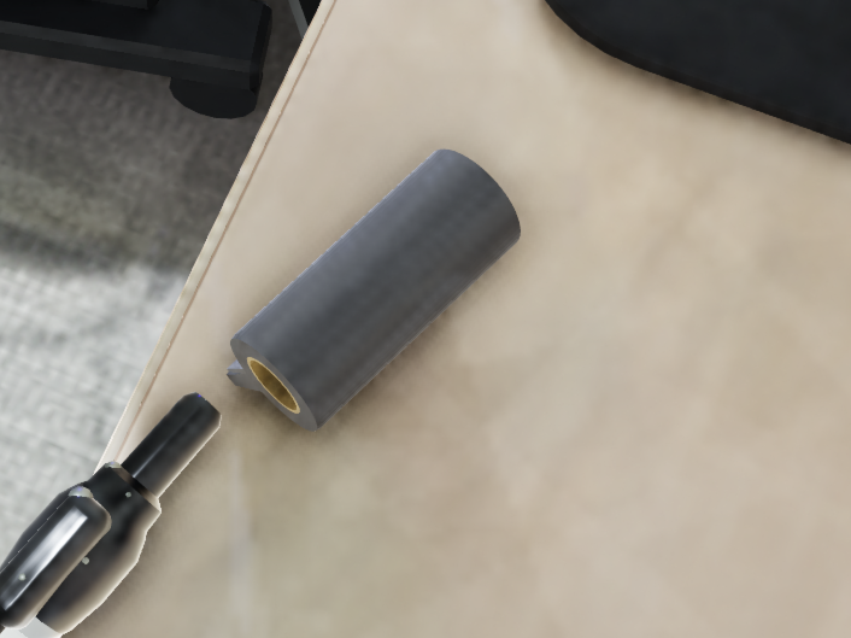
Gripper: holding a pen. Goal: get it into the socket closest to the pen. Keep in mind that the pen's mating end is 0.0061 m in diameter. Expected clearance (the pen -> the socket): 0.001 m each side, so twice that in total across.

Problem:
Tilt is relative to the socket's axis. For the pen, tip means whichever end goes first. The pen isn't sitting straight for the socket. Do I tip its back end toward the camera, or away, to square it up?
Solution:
Toward

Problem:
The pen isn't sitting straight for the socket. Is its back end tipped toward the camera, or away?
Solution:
Away

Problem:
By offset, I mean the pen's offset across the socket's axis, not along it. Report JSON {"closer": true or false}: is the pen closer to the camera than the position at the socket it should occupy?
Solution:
{"closer": false}

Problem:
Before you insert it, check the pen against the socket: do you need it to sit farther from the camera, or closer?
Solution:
Closer

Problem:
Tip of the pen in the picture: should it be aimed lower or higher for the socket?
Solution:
lower

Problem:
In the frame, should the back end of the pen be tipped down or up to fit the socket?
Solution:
up

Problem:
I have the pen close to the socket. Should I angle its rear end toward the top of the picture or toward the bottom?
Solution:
Top

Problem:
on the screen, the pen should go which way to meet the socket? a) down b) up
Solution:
a

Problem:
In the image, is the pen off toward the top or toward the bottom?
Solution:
Top

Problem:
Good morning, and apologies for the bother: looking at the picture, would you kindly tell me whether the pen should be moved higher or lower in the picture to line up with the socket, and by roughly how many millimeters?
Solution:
Lower, by 3.8 mm
